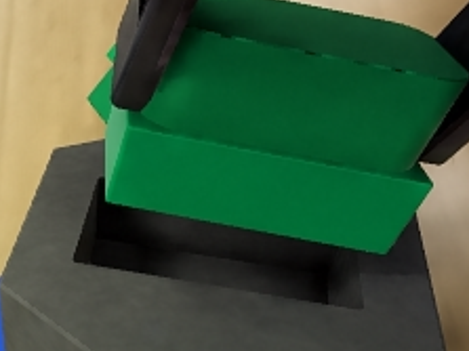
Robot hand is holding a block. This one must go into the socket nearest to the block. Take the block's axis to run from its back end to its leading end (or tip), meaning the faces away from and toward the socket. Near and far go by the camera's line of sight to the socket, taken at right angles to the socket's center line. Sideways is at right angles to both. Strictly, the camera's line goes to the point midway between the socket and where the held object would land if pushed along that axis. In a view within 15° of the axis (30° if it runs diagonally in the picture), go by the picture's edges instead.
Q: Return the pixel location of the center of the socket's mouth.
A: (215, 235)

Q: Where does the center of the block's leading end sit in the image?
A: (236, 188)

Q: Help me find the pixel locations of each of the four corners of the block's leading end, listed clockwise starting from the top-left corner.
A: (105, 129), (347, 176), (387, 255), (104, 202)

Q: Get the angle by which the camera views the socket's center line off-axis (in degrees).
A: 48°

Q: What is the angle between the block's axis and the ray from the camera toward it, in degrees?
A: 60°

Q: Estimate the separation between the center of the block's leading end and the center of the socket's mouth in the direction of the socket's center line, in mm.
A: 13.5 mm

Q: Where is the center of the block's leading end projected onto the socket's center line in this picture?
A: (225, 194)

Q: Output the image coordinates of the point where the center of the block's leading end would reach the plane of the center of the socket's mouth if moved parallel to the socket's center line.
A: (226, 229)

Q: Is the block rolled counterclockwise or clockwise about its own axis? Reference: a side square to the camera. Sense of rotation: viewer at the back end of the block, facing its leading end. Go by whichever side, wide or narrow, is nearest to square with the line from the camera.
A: counterclockwise

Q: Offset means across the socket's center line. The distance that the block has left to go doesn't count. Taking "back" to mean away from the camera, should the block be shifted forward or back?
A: forward

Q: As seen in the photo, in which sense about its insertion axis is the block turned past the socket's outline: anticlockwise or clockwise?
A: anticlockwise

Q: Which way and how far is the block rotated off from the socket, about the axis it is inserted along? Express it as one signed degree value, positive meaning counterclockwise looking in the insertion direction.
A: +10°

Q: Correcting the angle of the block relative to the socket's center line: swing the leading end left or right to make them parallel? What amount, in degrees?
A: right, 10°

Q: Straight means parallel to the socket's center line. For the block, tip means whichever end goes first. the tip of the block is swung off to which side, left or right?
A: left

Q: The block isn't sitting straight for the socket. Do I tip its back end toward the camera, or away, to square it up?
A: Toward
